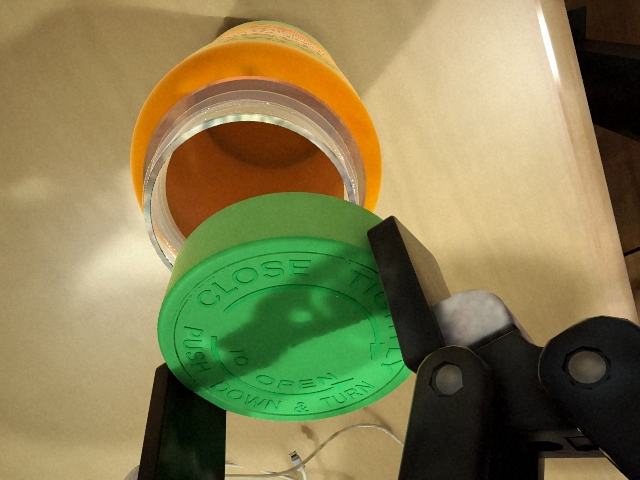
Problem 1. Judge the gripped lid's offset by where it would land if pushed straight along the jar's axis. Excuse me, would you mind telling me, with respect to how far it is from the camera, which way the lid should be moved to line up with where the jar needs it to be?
Nearer the camera
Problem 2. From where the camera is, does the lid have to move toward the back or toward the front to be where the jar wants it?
front
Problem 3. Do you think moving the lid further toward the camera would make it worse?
No
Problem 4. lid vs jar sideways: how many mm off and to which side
13.6 mm, right
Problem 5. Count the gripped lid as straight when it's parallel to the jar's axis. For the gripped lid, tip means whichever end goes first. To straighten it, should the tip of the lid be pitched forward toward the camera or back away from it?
The tip should be pitched back away from the camera.
